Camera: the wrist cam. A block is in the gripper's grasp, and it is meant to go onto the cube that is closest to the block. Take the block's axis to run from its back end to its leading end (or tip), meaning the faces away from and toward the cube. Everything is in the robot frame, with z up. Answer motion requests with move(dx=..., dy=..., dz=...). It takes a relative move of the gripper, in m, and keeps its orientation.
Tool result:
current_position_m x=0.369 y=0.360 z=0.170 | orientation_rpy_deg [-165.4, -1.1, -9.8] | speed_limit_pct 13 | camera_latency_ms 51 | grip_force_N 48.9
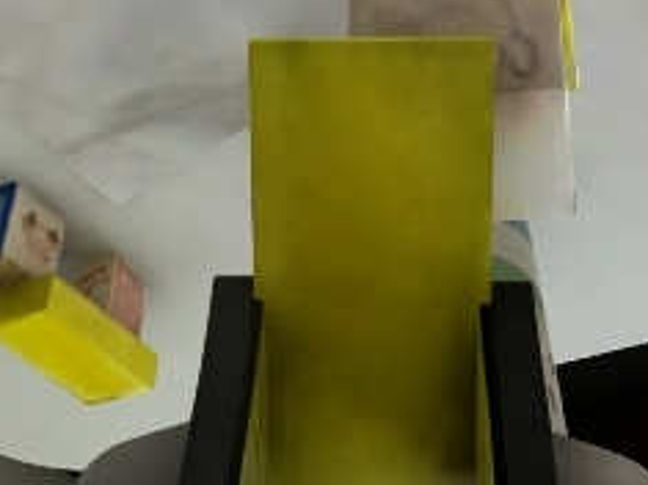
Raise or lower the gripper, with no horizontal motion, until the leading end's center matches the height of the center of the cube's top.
move(dx=0.000, dy=0.000, dz=-0.010)
